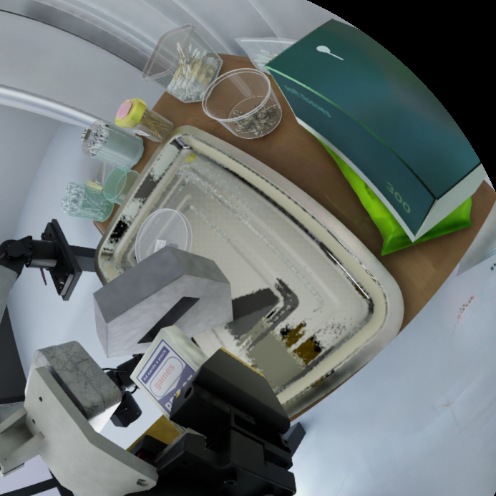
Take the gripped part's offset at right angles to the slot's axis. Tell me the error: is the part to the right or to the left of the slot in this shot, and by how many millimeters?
To the left, 21.7 millimeters
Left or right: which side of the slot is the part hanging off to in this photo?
left
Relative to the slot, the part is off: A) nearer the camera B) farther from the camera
B
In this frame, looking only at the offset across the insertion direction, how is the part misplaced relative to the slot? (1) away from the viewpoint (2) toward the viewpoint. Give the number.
1
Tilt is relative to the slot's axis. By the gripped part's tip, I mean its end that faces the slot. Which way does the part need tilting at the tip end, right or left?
Right
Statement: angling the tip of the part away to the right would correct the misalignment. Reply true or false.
true
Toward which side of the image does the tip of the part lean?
Left
